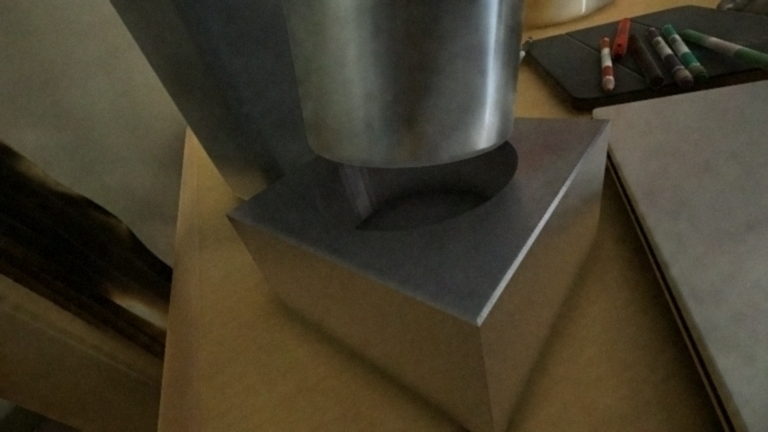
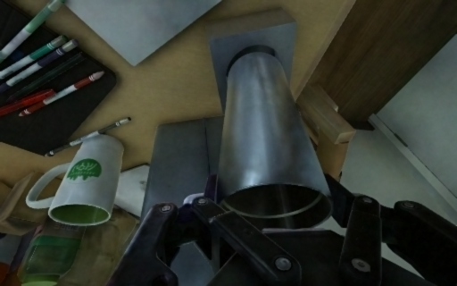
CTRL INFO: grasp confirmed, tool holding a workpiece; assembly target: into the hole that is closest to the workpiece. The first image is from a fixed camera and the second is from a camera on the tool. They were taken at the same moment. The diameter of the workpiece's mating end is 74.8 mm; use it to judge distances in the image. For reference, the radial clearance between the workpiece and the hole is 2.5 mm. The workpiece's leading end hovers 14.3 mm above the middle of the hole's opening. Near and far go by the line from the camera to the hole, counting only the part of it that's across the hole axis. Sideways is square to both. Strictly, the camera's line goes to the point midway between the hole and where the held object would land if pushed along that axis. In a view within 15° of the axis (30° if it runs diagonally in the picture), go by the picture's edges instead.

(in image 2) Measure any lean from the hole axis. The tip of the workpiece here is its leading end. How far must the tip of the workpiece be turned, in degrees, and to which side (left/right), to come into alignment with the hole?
8 degrees, left
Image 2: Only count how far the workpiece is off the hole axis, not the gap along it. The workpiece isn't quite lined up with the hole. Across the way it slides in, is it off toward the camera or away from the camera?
toward
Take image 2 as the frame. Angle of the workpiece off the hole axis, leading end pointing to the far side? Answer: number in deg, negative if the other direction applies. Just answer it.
7
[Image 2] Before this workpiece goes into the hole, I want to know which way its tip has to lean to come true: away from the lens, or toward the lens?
Toward the lens
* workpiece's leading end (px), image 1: [407, 133]
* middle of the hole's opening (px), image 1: [411, 168]
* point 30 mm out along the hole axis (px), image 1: [394, 94]
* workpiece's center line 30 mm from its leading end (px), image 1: [404, 46]
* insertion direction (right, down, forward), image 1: [0.24, 0.80, 0.54]
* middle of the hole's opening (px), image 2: [254, 74]
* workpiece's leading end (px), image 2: [255, 79]
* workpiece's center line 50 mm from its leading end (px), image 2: [258, 100]
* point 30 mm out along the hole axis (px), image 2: [259, 86]
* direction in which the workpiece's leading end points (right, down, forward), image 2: [0.03, -0.71, 0.70]
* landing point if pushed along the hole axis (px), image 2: [253, 74]
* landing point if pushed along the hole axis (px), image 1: [415, 166]
